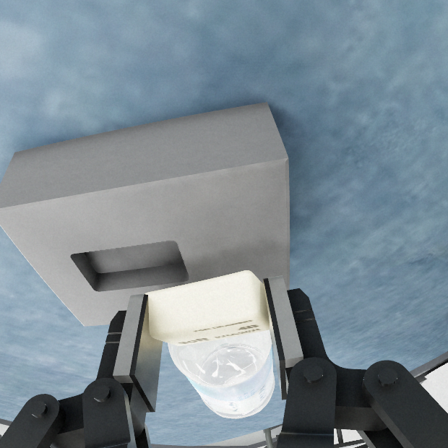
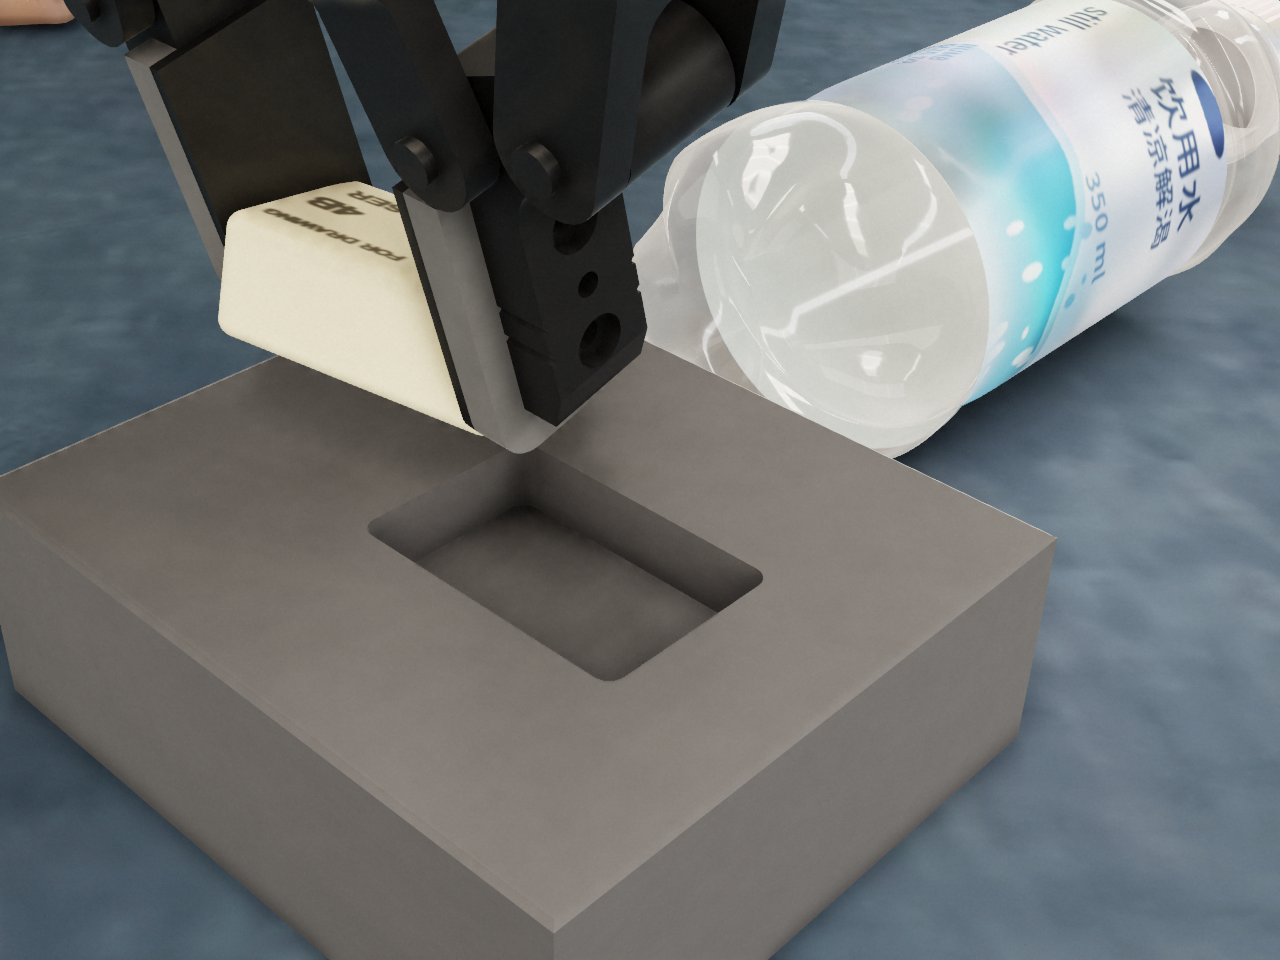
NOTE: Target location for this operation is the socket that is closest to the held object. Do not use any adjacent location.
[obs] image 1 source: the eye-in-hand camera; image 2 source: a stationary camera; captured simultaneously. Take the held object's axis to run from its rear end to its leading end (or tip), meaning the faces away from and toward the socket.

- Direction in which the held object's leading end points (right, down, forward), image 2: [-0.19, 0.89, 0.42]
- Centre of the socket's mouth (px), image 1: (131, 268)

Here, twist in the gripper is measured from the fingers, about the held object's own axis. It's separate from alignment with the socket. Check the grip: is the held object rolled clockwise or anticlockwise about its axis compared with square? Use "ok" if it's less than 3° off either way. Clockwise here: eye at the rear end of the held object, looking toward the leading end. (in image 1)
Anticlockwise
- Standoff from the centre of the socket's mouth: 13.7 mm
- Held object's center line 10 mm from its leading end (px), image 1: (210, 317)

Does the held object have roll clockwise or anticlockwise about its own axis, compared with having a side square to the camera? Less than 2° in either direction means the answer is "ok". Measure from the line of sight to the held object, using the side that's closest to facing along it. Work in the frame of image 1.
Anticlockwise
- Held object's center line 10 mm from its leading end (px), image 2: (416, 285)
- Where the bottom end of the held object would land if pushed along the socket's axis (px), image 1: (204, 260)

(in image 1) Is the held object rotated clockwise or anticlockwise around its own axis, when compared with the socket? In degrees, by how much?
14.3° anticlockwise

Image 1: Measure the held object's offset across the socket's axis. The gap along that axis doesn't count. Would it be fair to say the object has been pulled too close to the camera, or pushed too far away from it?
pulled
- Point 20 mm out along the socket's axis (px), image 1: (128, 314)

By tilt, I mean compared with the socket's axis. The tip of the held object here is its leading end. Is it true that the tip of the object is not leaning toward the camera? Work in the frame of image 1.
No

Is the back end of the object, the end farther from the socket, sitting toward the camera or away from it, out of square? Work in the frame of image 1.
Away from it
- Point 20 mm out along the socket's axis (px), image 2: (563, 408)
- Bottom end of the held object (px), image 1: (207, 291)
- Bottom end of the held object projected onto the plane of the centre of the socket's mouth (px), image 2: (410, 453)
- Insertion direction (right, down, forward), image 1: [-0.07, -0.66, 0.75]
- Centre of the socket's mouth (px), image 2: (562, 551)
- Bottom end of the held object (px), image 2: (405, 360)

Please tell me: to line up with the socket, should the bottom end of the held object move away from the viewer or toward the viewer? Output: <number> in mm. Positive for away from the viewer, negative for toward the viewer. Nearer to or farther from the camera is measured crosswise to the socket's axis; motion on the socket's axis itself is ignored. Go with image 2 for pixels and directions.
-22.1

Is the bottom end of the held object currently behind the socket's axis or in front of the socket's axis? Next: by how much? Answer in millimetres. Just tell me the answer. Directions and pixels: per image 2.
22.1 mm behind

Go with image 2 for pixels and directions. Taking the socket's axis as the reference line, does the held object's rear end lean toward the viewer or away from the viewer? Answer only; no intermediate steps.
Away

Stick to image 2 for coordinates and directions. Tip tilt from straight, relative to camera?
7.8° toward the camera.
